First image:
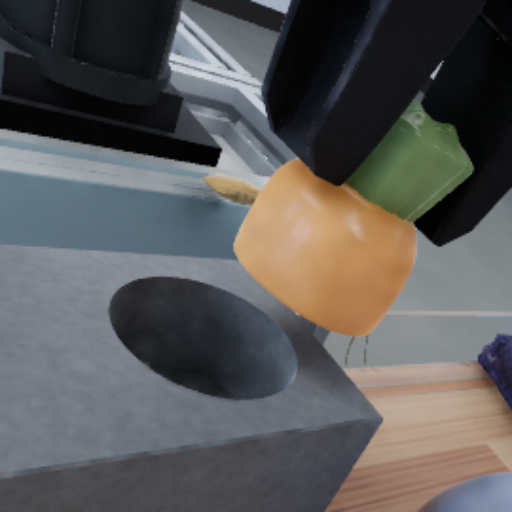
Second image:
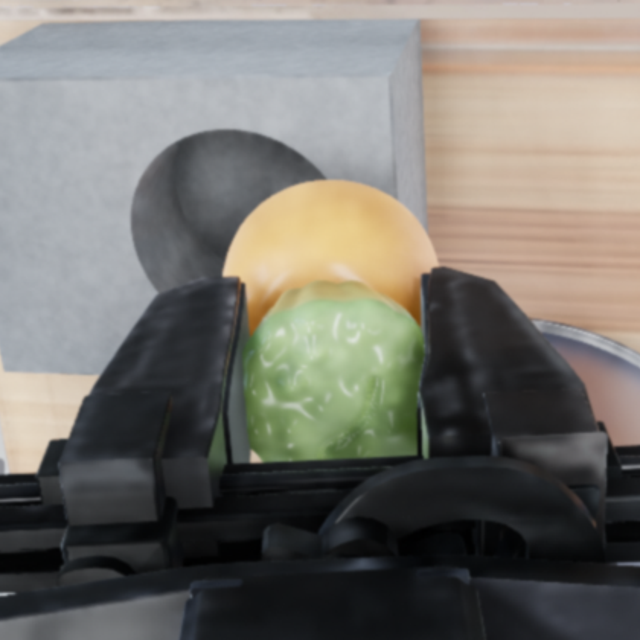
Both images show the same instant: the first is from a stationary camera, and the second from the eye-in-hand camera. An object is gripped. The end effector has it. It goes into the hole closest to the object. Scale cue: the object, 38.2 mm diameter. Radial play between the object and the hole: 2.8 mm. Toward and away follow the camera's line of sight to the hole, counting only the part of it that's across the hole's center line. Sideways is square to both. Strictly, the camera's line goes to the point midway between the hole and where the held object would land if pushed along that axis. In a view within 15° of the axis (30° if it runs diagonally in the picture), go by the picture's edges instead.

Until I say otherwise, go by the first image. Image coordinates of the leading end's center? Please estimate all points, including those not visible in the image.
(303, 288)
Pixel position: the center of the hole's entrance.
(207, 333)
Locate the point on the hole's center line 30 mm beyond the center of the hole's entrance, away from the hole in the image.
(252, 210)
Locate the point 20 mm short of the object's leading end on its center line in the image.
(351, 212)
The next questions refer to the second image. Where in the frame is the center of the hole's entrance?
(238, 237)
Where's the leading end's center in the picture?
(331, 276)
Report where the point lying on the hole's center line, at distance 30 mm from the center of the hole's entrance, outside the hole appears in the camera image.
(190, 311)
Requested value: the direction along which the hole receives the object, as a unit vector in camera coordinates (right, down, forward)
[0.15, -0.40, 0.90]
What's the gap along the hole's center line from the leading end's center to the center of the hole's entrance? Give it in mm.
14 mm
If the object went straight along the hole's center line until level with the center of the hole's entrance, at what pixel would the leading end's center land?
(344, 244)
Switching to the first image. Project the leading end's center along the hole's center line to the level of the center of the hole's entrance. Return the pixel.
(282, 334)
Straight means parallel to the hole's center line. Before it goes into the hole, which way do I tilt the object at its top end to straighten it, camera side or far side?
Camera side
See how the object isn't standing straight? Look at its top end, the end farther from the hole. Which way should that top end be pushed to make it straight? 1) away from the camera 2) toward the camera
2
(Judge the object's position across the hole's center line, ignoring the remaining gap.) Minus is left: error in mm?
16 mm
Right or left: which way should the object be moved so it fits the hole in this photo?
left
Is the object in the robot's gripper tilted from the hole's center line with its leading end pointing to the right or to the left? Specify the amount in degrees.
8° left
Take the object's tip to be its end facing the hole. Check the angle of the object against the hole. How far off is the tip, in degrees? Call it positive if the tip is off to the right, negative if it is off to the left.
-8°
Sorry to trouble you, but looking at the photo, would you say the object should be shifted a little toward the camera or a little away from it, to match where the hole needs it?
toward
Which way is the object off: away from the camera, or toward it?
away
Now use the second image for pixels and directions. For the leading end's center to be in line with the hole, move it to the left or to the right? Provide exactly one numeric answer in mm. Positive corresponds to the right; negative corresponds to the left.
-18
